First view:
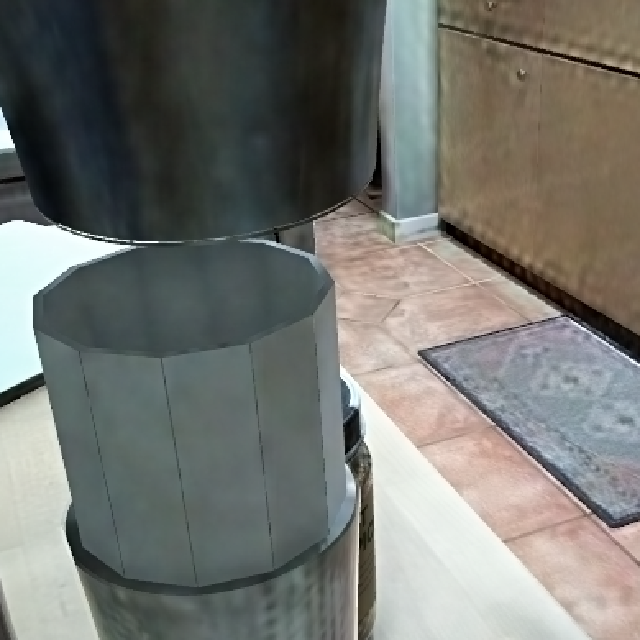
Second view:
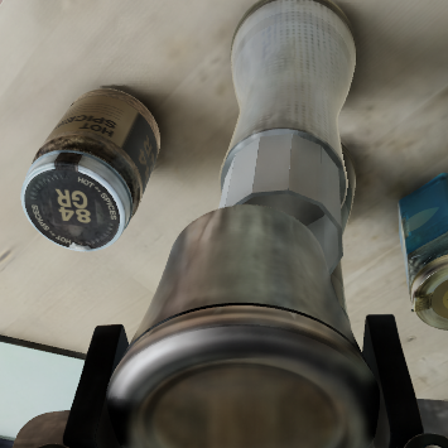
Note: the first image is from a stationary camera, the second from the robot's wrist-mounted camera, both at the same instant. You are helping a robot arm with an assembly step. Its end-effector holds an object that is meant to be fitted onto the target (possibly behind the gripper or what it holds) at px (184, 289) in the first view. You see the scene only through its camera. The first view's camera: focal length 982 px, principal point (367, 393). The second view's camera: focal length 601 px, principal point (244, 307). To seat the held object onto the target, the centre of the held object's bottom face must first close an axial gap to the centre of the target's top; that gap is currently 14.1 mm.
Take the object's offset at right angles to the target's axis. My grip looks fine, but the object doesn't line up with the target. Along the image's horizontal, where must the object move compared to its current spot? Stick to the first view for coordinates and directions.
To the left of it.
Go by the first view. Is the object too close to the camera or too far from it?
Too far
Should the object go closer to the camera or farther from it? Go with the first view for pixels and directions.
Closer
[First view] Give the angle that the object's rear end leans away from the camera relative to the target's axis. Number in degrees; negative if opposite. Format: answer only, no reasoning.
-4.3
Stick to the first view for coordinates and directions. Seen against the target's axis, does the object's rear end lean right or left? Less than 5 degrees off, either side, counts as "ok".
ok
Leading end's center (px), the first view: (207, 174)
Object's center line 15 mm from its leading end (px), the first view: (193, 68)
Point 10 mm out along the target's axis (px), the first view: (174, 222)
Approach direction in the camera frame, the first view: [0.04, 0.87, 0.49]
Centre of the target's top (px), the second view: (277, 246)
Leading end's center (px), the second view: (246, 270)
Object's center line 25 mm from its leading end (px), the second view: (245, 325)
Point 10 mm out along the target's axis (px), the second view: (276, 265)
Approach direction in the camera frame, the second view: [0.09, -0.68, 0.73]
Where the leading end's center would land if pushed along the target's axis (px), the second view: (250, 243)
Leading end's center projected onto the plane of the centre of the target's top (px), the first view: (218, 266)
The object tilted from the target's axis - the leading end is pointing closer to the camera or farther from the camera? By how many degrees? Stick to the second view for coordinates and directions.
1.8 degrees farther
